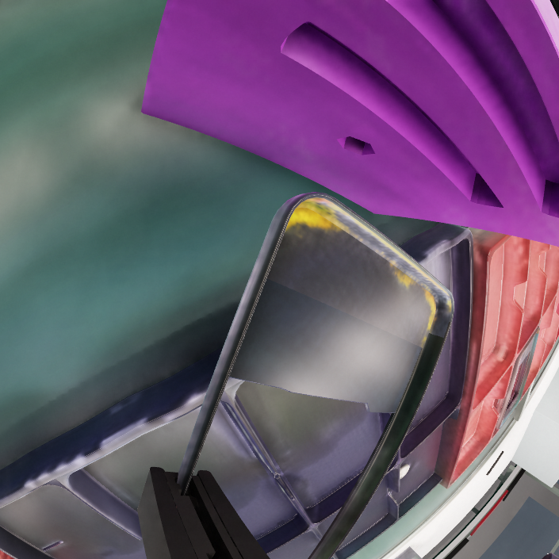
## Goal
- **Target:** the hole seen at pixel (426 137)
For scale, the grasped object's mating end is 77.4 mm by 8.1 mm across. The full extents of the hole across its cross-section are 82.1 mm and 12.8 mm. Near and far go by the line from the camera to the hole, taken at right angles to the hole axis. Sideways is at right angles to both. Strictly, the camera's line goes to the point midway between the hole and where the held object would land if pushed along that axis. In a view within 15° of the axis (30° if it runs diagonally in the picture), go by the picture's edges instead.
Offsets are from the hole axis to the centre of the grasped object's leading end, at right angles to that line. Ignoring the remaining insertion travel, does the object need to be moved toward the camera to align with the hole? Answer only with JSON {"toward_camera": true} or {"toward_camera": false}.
{"toward_camera": true}

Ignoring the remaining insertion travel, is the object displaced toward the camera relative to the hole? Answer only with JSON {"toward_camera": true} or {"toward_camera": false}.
{"toward_camera": false}

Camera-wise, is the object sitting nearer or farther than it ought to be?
farther

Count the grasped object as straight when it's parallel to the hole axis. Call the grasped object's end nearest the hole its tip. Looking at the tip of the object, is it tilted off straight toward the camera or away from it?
Away

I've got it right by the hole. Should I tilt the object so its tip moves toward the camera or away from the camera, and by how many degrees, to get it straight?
Tip toward the camera, 10°

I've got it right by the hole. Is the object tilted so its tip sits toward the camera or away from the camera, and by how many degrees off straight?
Tip away from the camera, 10°
